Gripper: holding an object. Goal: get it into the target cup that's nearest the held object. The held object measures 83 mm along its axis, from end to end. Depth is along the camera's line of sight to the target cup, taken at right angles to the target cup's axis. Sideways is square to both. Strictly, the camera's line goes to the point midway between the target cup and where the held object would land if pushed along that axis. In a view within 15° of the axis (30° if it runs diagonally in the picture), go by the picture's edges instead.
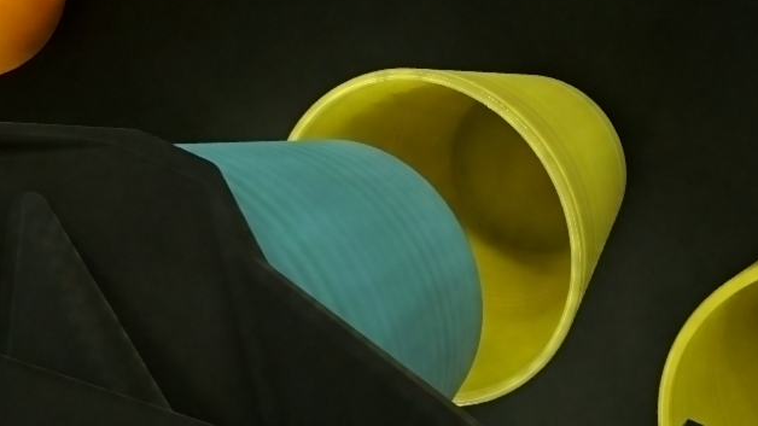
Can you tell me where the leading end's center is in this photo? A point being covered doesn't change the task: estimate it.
[349, 283]
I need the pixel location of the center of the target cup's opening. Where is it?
[412, 240]
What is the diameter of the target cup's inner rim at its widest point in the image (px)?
330 px
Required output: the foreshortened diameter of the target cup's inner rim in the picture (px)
275 px
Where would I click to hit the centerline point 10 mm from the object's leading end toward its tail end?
[321, 299]
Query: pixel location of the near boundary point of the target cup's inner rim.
[541, 160]
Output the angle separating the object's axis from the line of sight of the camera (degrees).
34.9 degrees
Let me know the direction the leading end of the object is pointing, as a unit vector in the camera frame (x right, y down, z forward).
[0.52, -0.11, 0.85]
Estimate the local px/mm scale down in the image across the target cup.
4.5
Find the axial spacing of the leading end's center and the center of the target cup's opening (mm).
40.8 mm
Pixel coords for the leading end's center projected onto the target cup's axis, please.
[319, 296]
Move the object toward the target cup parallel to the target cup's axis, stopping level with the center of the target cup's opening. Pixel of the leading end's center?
[439, 227]
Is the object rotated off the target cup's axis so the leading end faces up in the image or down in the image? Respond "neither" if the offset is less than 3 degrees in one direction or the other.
neither
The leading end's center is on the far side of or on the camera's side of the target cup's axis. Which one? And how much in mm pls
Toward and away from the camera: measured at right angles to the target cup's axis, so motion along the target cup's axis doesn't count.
camera's side, 7.7 mm
